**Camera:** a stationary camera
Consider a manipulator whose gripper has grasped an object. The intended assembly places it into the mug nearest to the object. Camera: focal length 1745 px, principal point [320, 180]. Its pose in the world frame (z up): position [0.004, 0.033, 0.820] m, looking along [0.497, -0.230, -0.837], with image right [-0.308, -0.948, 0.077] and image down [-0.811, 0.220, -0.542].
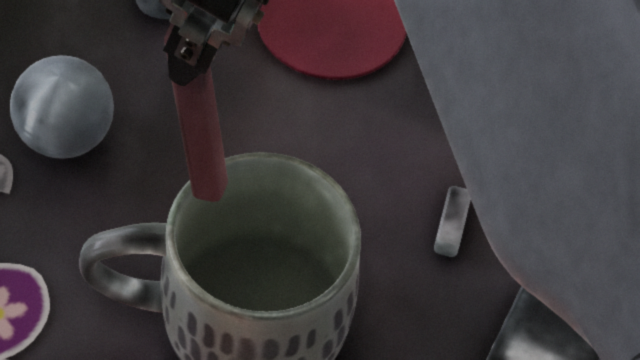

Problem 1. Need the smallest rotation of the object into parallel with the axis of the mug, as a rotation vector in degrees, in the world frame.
[6, -5, 0]
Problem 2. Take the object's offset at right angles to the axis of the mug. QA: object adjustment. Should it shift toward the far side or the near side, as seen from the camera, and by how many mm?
Near side, 6.1 mm
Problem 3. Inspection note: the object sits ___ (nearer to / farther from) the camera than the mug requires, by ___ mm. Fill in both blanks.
Farther from, 6.1 mm
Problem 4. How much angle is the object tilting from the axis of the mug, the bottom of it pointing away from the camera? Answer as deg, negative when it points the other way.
-2
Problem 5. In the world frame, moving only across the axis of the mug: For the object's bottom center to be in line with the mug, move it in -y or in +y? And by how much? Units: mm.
-y, 23.7 mm
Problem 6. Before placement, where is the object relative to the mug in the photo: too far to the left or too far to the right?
It's too far to the left.
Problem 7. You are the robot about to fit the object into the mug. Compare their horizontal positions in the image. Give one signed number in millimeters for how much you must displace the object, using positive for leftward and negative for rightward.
-27.4 mm
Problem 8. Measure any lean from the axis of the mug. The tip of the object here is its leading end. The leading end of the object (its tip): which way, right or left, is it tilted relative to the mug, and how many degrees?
Right, 7°
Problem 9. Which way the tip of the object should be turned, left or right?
It should be turned to the left.
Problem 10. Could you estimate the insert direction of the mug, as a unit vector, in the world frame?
[0.00, 0.00, -1.00]
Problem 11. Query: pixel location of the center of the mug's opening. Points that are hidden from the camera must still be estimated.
[264, 232]
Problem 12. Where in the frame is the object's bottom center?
[210, 186]
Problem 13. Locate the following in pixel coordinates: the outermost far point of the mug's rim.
[268, 157]
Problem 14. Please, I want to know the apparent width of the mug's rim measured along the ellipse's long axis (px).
180 px
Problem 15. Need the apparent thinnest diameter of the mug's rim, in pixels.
152 px
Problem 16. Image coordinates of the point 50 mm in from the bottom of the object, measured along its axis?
[199, 122]
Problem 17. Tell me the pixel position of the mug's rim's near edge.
[259, 311]
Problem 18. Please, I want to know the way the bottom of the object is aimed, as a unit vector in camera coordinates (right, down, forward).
[0.05, 0.58, 0.81]
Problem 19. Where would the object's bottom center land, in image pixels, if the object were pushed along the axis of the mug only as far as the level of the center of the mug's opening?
[208, 217]
